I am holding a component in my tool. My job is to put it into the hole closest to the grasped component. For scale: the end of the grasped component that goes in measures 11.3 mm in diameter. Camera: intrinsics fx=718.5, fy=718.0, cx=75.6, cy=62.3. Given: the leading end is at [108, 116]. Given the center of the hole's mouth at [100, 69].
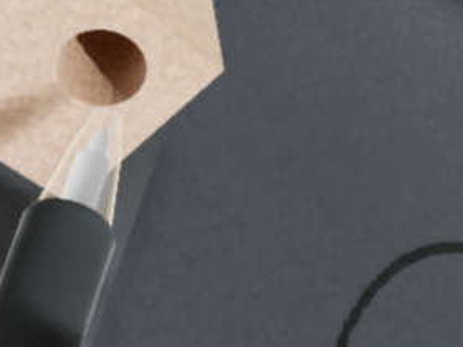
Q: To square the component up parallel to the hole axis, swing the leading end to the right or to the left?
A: Left
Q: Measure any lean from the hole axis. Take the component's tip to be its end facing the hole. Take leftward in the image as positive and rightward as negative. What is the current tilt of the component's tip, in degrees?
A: -12°
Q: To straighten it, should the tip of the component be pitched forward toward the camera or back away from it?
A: The tip should be pitched back away from the camera.
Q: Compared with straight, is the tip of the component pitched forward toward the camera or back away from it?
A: The tip is pitched forward toward the camera.
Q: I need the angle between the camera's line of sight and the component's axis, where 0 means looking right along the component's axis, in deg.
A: 52°
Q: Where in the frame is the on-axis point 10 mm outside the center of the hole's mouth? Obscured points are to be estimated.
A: [97, 109]
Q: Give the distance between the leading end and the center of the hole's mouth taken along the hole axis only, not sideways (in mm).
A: 11.3 mm
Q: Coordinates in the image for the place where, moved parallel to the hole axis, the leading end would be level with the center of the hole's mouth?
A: [111, 69]
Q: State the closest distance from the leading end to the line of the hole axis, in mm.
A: 1.5 mm
